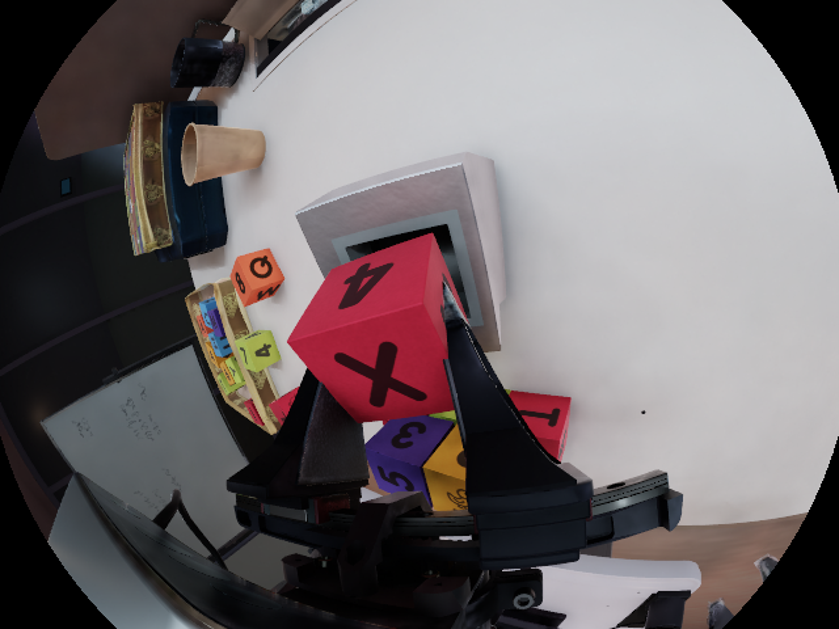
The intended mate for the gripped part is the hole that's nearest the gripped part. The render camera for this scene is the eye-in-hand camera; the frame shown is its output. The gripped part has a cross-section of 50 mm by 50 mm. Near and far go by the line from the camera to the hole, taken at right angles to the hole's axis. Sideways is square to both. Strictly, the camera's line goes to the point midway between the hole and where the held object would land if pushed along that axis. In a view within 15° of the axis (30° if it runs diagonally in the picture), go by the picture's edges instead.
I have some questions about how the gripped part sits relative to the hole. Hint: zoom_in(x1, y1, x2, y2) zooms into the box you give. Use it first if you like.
zoom_in(260, 150, 530, 420)
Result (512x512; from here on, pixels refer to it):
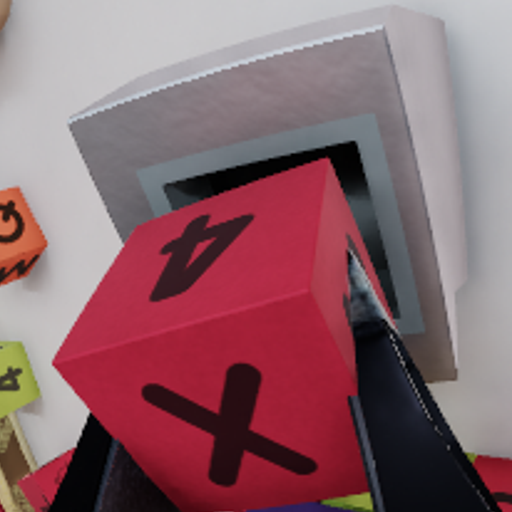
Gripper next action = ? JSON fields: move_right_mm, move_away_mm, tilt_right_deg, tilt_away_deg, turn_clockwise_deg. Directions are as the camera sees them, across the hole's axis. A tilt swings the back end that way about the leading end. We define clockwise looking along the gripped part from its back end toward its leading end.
{"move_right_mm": 0.9, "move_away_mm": -2.2, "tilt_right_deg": -5, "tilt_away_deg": 1, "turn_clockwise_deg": 5}
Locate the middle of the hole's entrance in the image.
(284,252)
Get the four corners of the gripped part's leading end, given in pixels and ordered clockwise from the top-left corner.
(136,225), (328,155), (397,327), (226,369)
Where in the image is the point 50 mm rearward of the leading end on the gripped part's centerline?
(231,432)
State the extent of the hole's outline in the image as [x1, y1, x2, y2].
[161, 140, 401, 338]
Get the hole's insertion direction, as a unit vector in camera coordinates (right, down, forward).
[0.18, -0.59, 0.78]
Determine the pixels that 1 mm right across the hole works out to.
3.9
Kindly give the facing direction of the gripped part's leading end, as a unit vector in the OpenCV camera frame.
[0.09, -0.61, 0.79]
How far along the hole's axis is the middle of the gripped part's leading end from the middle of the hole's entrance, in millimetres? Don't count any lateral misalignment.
9 mm
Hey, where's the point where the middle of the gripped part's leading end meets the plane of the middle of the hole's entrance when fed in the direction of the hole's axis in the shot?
(278,257)
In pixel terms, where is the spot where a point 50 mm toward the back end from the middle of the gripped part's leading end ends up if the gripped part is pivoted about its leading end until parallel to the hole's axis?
(207,427)
